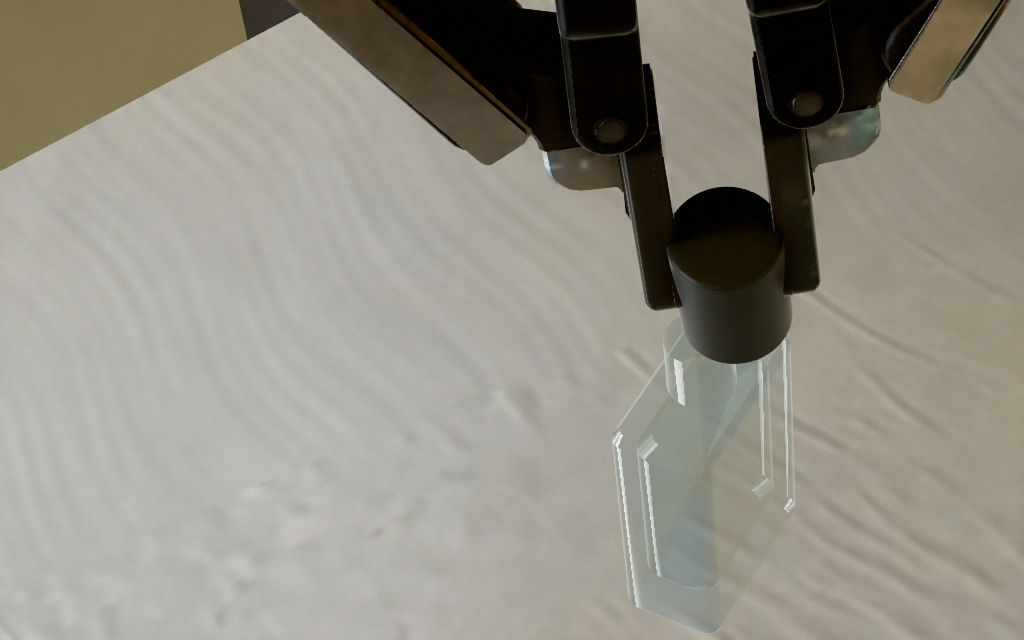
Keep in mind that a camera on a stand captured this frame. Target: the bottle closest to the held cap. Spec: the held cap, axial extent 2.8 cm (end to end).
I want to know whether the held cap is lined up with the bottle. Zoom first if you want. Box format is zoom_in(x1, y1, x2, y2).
zoom_in(540, 120, 880, 460)
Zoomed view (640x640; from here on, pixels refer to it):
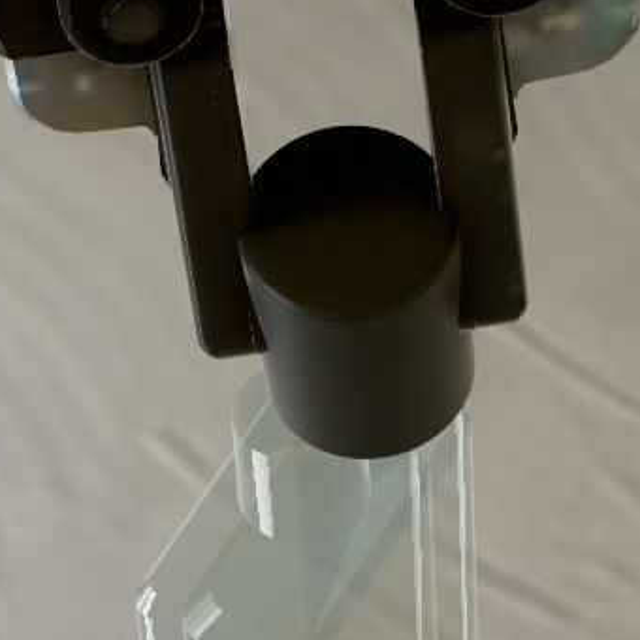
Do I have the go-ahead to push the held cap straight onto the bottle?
No. Tilt the held cap's tail end 3° right and 15° farther from the camera, pivoting on its bottom. Shift the held cap 6.7 mm left and 1.1 mm farther from the camera. Then guide it straight on.
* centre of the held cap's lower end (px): [369, 365]
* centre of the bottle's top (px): [298, 410]
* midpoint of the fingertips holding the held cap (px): [356, 272]
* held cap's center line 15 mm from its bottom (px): [357, 286]
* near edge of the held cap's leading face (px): [377, 458]
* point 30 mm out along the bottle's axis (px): [283, 181]
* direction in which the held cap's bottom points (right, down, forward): [0.15, 0.46, 0.87]
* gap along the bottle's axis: 6.7 mm
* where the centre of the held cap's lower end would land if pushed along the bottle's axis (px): [372, 415]
